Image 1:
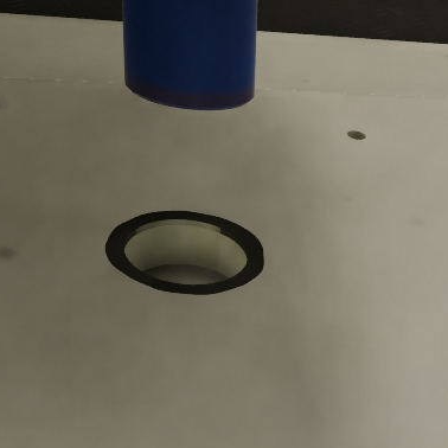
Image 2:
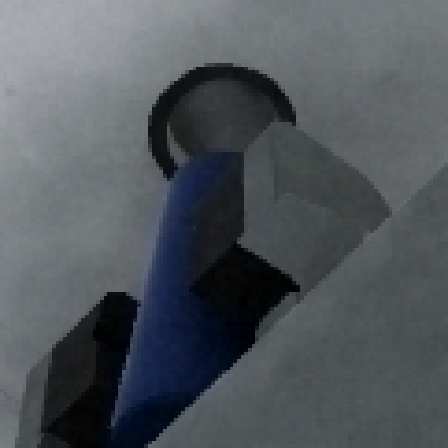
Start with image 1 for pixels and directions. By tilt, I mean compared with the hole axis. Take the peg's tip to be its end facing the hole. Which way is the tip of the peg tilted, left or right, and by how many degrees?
Right, 2 degrees
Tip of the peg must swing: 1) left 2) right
1
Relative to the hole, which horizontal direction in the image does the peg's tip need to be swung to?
Left
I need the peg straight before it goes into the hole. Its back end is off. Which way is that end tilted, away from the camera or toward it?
Away from the camera.
